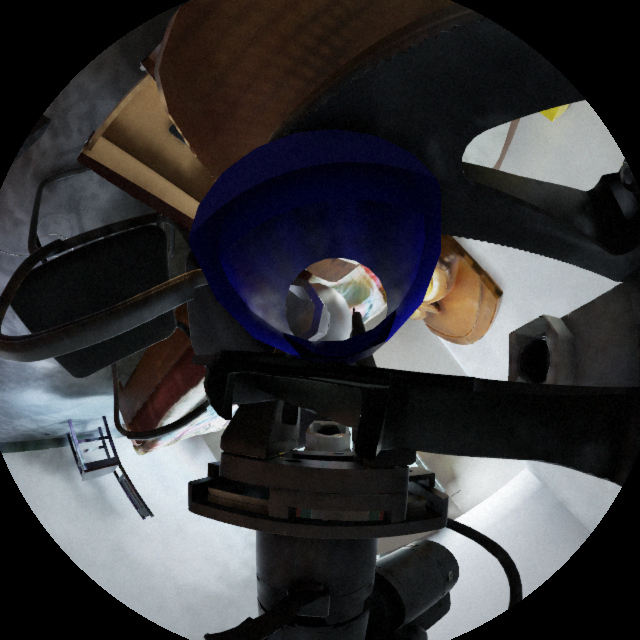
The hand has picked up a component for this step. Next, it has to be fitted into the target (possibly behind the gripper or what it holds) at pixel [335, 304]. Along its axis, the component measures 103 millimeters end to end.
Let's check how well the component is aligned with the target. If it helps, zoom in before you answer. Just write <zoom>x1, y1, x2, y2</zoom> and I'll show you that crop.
<zoom>80, 100, 380, 400</zoom>
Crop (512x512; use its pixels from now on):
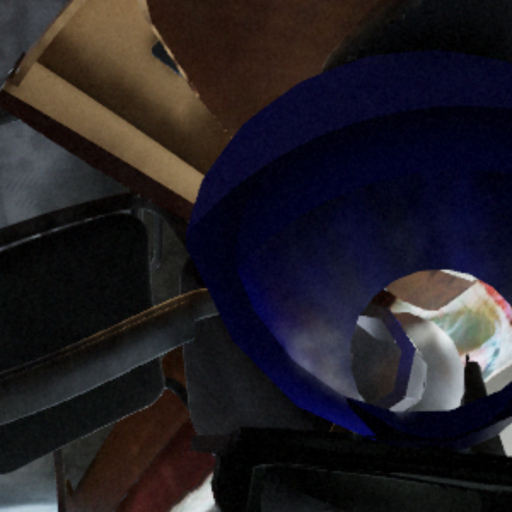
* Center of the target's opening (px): [436, 349]
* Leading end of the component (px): [351, 361]
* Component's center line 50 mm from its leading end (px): [408, 383]
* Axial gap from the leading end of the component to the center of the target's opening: 7 mm
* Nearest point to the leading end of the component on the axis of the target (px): [439, 368]
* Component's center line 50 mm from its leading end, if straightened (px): [408, 416]
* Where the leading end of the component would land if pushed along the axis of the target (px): [331, 341]
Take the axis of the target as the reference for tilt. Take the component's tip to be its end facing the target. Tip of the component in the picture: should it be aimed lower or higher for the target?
higher
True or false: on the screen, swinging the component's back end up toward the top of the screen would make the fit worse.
True
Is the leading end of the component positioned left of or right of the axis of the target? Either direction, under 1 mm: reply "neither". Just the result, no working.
Left
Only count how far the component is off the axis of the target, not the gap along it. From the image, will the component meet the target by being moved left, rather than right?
No
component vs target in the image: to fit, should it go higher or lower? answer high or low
low
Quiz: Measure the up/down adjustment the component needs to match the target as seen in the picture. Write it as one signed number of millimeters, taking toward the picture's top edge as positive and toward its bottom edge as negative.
-1 mm
